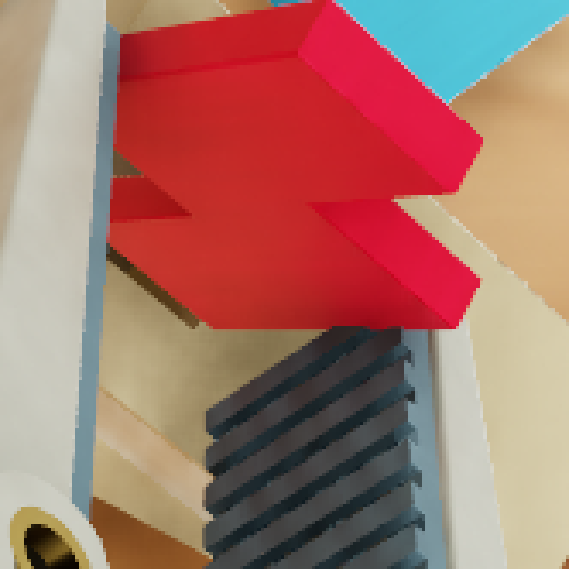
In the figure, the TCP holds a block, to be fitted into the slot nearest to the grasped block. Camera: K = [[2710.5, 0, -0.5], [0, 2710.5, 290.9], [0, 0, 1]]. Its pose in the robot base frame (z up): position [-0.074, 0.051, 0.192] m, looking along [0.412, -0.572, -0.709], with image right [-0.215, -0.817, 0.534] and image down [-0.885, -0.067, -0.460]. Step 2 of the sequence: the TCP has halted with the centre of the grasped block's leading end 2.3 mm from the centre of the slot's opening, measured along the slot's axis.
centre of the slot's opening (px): [148, 248]
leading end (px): [162, 254]
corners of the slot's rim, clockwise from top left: [100, 164], [231, 275], [194, 330], [61, 221]
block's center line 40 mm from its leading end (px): [498, 239]
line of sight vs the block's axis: 33°
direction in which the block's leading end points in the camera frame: [-0.50, 0.01, 0.87]
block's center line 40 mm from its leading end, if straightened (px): [478, 349]
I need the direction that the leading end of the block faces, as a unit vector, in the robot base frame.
[0.45, -0.09, -0.89]
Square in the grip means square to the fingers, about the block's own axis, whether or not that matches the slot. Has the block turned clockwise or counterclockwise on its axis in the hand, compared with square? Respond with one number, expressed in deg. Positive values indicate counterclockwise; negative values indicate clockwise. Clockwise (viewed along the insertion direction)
0
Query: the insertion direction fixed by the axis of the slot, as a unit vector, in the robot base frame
[0.61, -0.10, -0.79]
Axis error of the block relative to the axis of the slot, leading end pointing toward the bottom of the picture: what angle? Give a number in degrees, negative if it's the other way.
11
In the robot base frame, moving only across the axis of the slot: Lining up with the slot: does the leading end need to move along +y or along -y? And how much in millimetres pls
0.0 mm
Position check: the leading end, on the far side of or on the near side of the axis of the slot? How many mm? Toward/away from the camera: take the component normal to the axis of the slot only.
0.0 mm
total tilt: 11°
